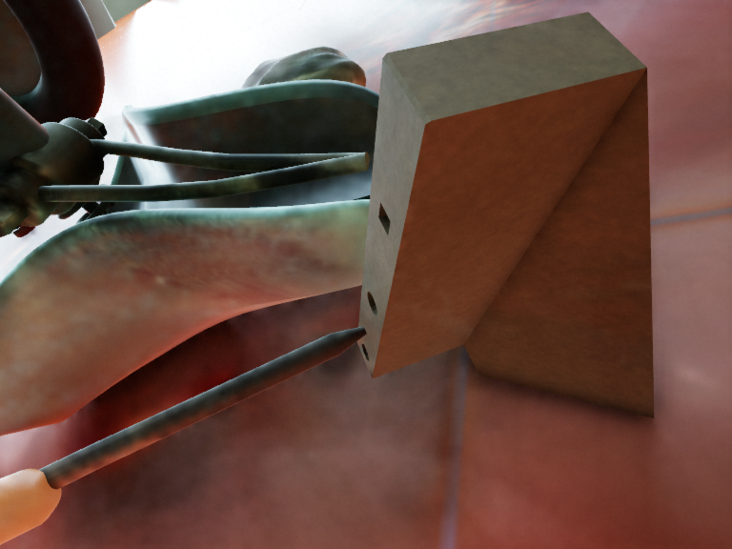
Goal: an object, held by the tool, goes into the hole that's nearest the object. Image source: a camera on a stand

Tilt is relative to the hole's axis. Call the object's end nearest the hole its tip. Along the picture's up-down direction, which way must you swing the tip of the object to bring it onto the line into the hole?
Downward

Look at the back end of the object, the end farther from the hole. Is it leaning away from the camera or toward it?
Away

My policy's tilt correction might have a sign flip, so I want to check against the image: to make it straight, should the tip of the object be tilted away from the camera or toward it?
The tip should be tilted away from the camera.

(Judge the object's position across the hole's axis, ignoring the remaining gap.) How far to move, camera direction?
3 mm toward the camera.

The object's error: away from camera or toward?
Away from the camera.

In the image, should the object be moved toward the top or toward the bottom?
Top
